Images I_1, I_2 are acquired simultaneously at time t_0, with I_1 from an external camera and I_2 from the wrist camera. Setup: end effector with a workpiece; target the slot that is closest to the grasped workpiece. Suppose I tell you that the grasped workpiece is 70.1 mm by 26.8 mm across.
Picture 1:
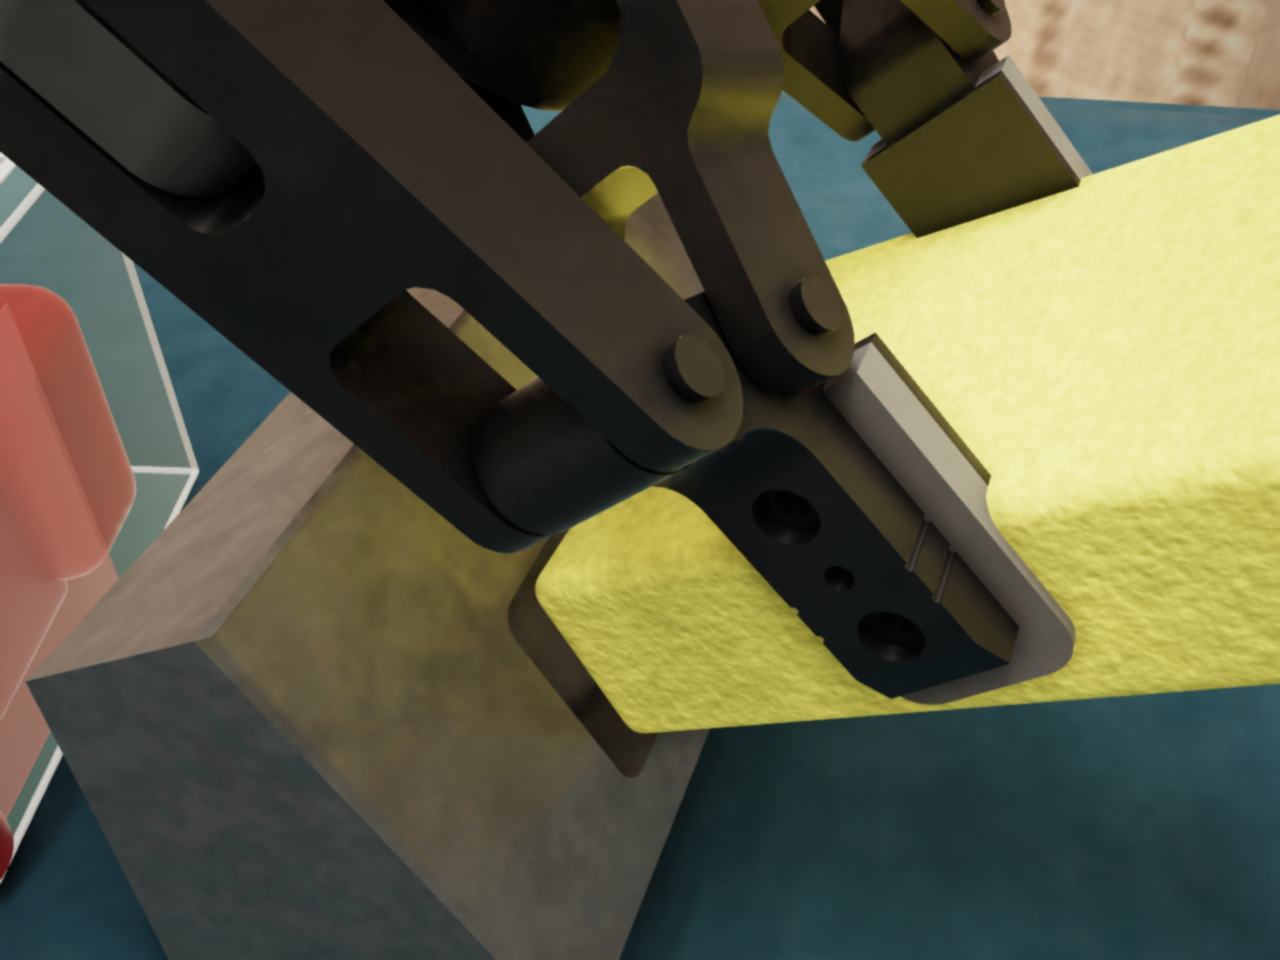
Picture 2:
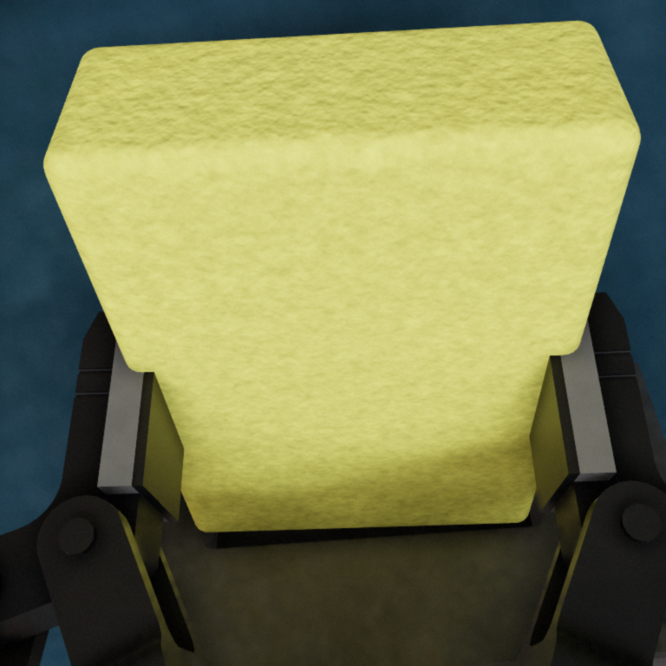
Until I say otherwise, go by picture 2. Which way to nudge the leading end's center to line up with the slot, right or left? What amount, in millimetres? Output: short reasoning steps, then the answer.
Leading end at (359, 475), slot at (367, 472)
Gap along the axis ≈ 1.9 mm
Pushed straight in, it lands at (359, 480)
Its miss has a component of 8.1 px left
Scale that way ≈ 4.48 px/mm
Offset = 8.1 / 4.48 = 1.8 mm
Answer: Right, 1.8 mm
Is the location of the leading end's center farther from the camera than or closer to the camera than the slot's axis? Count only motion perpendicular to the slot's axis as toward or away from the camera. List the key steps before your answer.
Picture 2: leading end at (359, 475), slot at (367, 472)
Picture 1: leading end at (677, 493), slot at (668, 512)
Let g be the gap along the axis, d the offset away from picture 2's camera, and s the offset to the right in picture 2
s ≈ -1.8 mm
In picture 2 it looks -0.5 mm out along the axis: 0.48 g + 0.88 d + 0.01 s = -0.5
In picture 1 it looks 1.9 mm out along the axis: 0.83 g + 0.33 d - 0.46 s = 1.9
Solving: g = 1.9 mm, d = -1.6 mm
Answer: Closer
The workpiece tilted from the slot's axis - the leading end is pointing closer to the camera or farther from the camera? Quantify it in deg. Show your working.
If it were straight, the workpiece would be seen about 28° from end-on
It's seen about 29° from end-on
Its tail end leans 29 - 28 = 1° farther from the camera, so its leading end points closer to the camera
Answer: Closer, 1°
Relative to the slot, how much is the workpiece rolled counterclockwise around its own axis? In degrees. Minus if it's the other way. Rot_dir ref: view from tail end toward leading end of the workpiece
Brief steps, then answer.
Across its leading end, its midline runs from (203, 481) to (517, 470)
Matched to the slot, that would run from (203, 485) to (516, 466)
So it's rolled about 2° clockwise
Answer: -2
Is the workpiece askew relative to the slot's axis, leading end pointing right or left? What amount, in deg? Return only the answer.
Left, 2°
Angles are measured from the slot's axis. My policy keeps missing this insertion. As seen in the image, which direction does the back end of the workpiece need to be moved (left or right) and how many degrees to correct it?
Left, 2 degrees
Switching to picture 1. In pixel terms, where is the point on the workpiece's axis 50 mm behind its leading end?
(1014, 420)
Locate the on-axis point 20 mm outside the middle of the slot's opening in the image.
(787, 483)
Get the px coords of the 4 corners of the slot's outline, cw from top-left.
(695, 289), (785, 437), (634, 789), (499, 620)
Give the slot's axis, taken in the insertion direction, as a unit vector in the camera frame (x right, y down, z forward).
[-0.79, 0.21, 0.58]
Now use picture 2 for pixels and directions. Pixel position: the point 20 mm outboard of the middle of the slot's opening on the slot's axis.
(362, 425)
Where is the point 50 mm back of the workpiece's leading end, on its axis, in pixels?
(350, 330)
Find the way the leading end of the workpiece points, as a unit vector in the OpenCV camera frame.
[0.06, 0.64, 0.77]
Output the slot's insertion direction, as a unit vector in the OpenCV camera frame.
[0.09, 0.62, 0.78]
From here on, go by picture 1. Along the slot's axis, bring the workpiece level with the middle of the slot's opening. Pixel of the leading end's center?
(666, 496)
